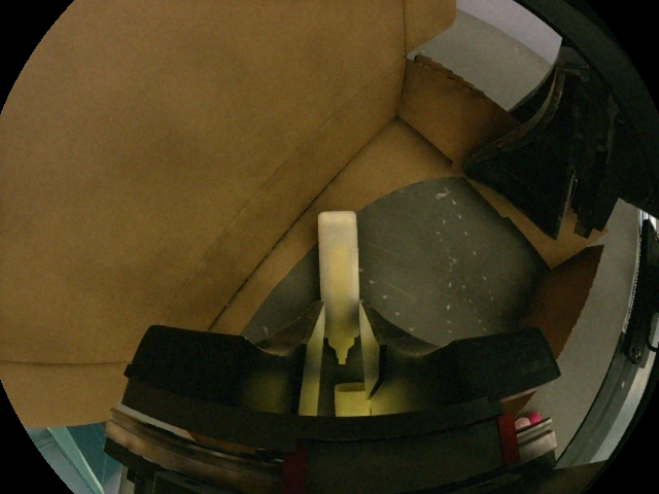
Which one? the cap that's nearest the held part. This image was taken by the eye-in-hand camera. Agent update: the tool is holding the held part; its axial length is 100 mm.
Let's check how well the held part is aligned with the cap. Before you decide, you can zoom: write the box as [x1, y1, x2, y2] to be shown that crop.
[280, 310, 390, 420]
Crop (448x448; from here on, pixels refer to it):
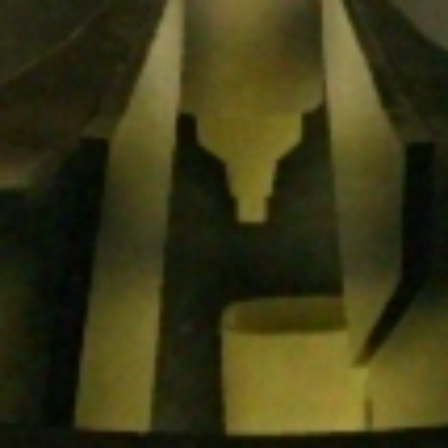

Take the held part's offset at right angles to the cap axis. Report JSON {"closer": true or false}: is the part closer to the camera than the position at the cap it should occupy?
{"closer": false}

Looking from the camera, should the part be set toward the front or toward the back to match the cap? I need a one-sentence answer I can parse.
It should be set toward the front.

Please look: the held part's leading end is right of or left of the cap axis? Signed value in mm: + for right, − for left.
-7

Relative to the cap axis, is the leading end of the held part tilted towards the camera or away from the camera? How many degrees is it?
11° away

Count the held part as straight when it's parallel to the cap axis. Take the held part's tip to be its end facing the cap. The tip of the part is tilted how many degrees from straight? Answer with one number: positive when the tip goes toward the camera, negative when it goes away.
-11°

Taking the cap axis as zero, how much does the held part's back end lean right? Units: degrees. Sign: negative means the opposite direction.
+1

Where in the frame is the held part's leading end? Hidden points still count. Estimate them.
(251, 219)

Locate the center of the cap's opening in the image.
(294, 314)

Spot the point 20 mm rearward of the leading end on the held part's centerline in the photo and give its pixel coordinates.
(248, 113)

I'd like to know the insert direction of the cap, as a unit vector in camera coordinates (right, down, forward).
[0.04, 0.99, -0.14]

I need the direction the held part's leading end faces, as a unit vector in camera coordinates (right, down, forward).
[0.04, 1.00, 0.06]

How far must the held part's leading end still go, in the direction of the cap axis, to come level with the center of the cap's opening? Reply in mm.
15 mm

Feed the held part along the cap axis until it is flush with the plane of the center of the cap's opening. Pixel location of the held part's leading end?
(254, 301)
